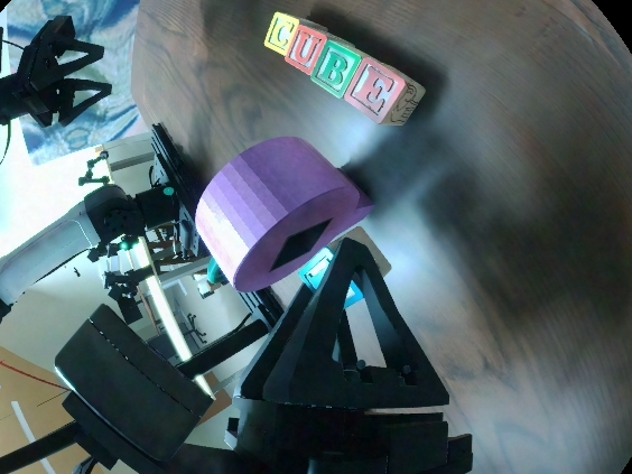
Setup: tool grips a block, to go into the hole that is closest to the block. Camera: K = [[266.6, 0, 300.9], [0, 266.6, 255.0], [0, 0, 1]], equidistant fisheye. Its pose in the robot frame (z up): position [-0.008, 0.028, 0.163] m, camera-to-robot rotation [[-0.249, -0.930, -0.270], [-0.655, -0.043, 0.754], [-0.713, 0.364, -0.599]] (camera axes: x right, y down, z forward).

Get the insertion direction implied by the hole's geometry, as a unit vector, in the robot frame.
[0.78, 0.62, 0.00]
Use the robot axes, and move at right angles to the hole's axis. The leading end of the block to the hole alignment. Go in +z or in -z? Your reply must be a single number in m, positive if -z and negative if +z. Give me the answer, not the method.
-0.004
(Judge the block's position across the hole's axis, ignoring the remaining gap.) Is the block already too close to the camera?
Yes
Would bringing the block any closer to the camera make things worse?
Yes
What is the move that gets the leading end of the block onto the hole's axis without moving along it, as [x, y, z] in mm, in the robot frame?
[-6.8, 8.6, 4.3]
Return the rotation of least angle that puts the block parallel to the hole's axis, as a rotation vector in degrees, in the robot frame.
[-2, 3, 7]
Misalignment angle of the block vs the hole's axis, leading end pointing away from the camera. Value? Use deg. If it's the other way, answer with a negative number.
-7.5
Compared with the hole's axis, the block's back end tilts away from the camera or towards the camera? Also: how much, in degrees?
7.5° away
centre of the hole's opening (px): (300, 245)
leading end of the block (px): (328, 248)
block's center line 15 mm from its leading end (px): (345, 270)
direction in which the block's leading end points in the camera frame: [-0.60, -0.79, 0.13]
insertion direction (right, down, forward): [-0.60, -0.76, 0.26]
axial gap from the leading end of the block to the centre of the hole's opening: 0.012 m
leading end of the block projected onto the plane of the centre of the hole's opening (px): (313, 231)
